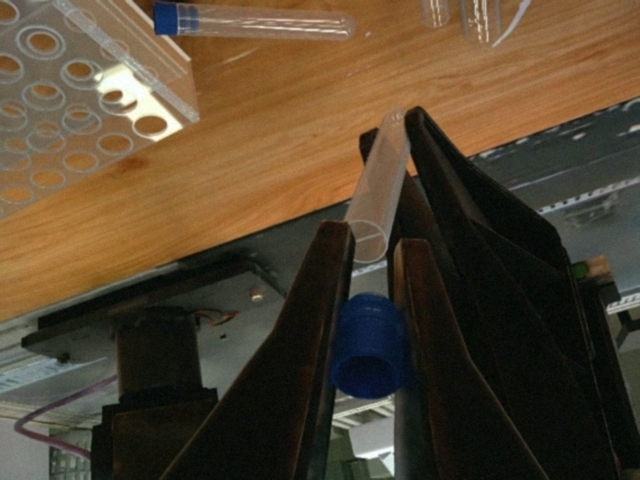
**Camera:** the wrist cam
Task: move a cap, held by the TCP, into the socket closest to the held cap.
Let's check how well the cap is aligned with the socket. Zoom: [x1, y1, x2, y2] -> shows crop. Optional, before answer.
[270, 160, 500, 390]
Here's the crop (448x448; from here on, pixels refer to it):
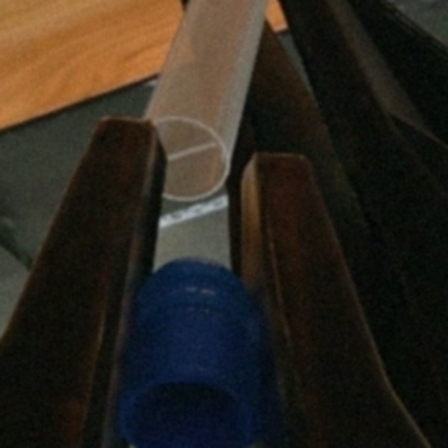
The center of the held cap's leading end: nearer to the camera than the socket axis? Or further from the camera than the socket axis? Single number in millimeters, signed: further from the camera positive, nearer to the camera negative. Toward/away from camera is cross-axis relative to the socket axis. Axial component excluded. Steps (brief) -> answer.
Leading end at x=194, y=290, socket at x=179, y=159
Gap along the axis ≈ 25.8 mm
Pushed straight in, it lands at x=229, y=152
Its miss has a component of 21.1 px nearer to the camera
Scale that way ≈ 6.89 px/mm
Offset = 21.1 / 6.89 = 3.1 mm
So: -3.1
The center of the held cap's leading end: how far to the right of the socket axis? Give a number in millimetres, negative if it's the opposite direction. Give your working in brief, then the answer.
Leading end at x=194, y=290, socket at x=179, y=159
Gap along the axis ≈ 25.8 mm
Pushed straight in, it lands at x=229, y=152
Its miss has a component of 46.3 px to the right
Scale that way ≈ 8.37 px/mm
Offset = 46.3 / 8.37 = 5.5 mm
So: 5.5
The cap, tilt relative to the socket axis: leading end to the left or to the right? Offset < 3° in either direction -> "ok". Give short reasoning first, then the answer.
Leading end at x=194, y=290
10 mm back along its center line: x=190, y=366
If it were straight, that would be at x=177, y=358
The difference has a component of 15.2 px to the right
At about 10.73 px/mm, that's 15.2 / 10.73 = 1.4 mm
Its tail end leans asin(1.4 / 10) = 8° that way, so its leading end points to the left
So: left
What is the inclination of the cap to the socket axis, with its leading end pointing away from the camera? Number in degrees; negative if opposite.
-4
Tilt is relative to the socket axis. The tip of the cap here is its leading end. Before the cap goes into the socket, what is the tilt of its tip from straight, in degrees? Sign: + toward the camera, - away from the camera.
+4°
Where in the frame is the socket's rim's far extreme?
x=169, y=196
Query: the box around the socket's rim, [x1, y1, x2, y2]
[133, 119, 225, 198]
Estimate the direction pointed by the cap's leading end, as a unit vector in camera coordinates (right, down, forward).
[0.10, -0.62, 0.78]
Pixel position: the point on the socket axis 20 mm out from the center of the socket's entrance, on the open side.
x=147, y=261
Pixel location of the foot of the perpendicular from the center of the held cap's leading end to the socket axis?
x=136, y=296
